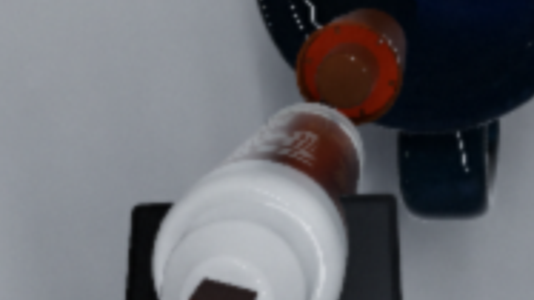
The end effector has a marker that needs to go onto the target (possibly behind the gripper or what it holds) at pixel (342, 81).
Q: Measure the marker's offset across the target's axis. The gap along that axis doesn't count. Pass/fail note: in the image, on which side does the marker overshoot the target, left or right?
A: Left
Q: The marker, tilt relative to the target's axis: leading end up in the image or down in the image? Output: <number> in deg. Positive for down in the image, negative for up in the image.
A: 12
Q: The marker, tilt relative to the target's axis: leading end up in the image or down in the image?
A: Down
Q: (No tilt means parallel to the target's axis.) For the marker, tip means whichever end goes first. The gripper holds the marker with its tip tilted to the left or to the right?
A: The tip is tilted to the left.
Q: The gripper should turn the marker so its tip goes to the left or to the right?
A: So the tip goes to the right.
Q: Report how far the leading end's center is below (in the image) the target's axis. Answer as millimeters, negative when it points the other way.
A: 9
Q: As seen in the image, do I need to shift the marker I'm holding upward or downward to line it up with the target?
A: upward
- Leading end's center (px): [309, 157]
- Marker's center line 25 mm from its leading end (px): [298, 176]
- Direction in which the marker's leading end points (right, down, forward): [0.09, -0.09, 0.99]
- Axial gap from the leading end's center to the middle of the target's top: 15 mm
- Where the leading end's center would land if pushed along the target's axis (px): [326, 130]
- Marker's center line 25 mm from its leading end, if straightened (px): [274, 210]
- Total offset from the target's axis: 9 mm
